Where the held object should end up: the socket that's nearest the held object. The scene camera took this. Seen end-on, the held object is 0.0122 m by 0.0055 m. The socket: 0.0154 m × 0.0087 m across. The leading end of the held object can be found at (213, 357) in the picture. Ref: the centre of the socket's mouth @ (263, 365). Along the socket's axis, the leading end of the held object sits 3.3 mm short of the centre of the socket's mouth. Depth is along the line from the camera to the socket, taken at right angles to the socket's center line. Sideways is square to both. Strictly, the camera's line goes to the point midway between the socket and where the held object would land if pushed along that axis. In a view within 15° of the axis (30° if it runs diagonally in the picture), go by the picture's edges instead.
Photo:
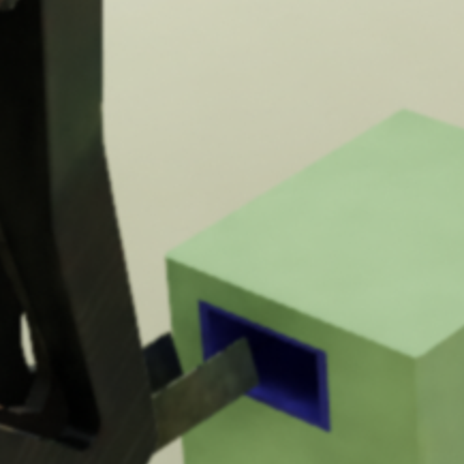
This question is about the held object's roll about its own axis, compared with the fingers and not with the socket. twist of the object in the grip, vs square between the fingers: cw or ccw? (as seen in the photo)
ccw

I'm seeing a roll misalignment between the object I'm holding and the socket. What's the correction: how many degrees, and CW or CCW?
17° CW

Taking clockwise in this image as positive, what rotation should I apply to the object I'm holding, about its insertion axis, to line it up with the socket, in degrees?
+17°

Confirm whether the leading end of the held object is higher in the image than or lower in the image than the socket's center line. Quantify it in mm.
3.7 mm higher

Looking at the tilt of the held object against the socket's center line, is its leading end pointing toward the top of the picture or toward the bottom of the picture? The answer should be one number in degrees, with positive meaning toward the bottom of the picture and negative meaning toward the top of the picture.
0

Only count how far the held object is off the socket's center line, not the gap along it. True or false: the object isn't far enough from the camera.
False

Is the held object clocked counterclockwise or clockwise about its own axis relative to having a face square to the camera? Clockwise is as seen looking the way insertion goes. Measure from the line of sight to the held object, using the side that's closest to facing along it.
Clockwise
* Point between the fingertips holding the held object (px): (56, 451)
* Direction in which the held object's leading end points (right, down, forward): [0.70, -0.41, 0.58]
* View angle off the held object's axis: 53°
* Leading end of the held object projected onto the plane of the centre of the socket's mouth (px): (233, 344)
